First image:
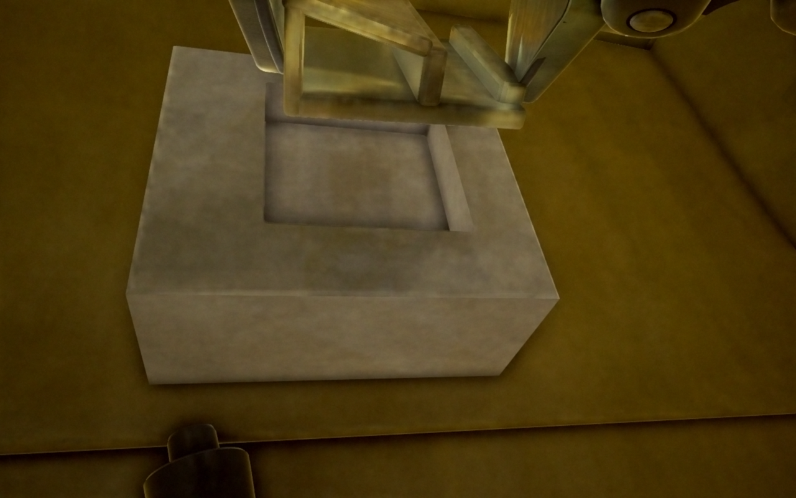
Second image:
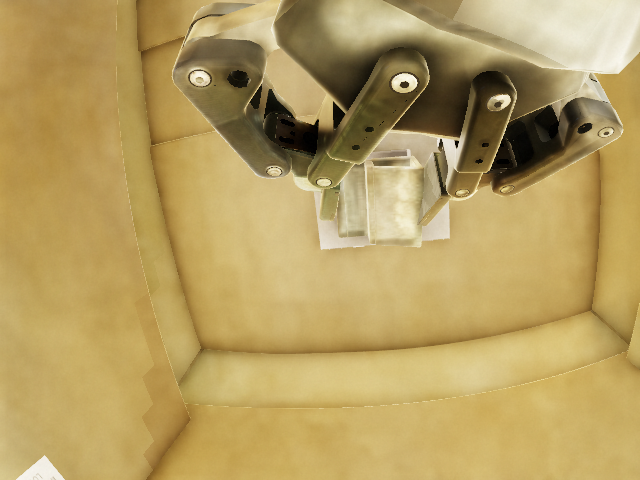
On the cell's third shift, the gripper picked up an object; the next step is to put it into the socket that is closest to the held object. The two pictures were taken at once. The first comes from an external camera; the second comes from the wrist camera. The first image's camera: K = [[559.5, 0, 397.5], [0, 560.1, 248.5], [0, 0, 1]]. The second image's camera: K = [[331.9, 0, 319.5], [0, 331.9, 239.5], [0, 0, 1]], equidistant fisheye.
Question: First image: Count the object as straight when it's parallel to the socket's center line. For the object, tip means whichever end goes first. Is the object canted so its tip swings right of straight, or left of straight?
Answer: Right
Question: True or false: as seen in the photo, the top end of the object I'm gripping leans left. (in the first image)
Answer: True
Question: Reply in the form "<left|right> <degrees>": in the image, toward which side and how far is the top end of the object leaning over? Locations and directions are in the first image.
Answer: left 6.8
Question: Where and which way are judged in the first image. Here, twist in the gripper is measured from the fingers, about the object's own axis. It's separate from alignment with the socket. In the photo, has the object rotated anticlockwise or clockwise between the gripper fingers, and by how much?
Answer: It has rotated 9.6° anticlockwise between the fingers.
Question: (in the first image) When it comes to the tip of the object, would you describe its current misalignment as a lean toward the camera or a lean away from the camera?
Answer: Toward
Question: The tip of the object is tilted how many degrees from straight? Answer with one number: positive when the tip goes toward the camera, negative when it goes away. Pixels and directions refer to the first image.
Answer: +14.7°
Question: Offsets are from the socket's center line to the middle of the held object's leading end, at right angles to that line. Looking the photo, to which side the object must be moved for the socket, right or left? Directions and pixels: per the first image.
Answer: Left
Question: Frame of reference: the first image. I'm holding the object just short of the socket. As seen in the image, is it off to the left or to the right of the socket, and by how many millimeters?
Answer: To the right, 2 mm
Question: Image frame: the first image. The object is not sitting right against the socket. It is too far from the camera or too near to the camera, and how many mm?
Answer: Too far from the camera, by 1 mm.
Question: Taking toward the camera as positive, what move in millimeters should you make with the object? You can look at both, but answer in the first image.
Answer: 1 mm
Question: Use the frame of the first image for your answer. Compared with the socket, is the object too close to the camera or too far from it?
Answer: Too far
